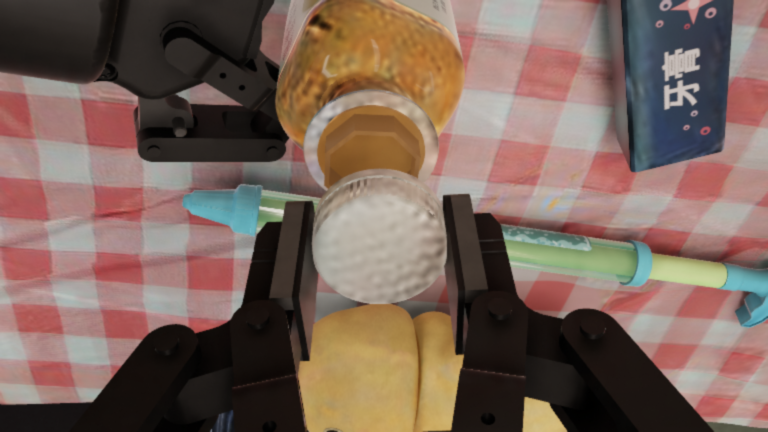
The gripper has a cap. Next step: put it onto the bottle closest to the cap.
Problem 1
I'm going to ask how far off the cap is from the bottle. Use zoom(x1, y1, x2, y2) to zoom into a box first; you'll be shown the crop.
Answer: zoom(300, 60, 540, 300)
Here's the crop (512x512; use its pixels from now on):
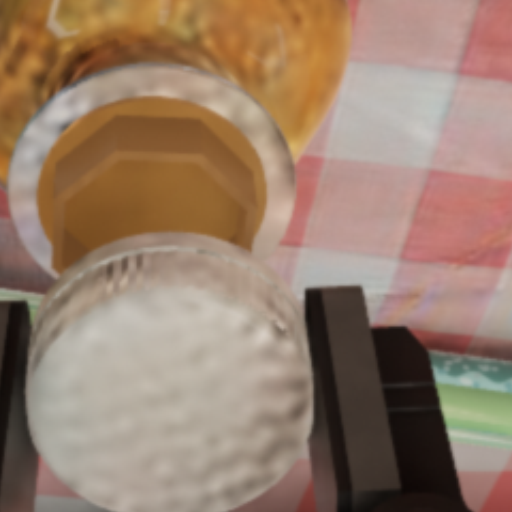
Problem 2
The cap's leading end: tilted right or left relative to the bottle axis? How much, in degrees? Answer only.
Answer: Right, 1 degree
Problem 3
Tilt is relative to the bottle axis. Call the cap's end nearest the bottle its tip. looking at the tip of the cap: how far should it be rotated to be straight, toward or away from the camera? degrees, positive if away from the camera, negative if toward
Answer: -5°
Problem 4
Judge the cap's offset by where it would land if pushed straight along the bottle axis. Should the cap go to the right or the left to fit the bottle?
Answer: It should go to the left.
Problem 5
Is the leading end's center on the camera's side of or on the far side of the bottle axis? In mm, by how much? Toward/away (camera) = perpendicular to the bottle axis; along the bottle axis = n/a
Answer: Far side, 0.5 mm
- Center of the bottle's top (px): [153, 238]
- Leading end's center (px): [169, 351]
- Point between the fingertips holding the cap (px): [169, 380]
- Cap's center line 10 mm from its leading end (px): [170, 398]
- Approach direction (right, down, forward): [-0.03, -0.63, 0.78]
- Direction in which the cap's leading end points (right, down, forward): [-0.01, -0.56, 0.83]
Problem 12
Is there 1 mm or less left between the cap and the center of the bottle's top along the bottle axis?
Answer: No
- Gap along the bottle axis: 24.3 mm
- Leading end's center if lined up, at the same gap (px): [157, 349]
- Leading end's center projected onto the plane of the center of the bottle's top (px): [164, 241]
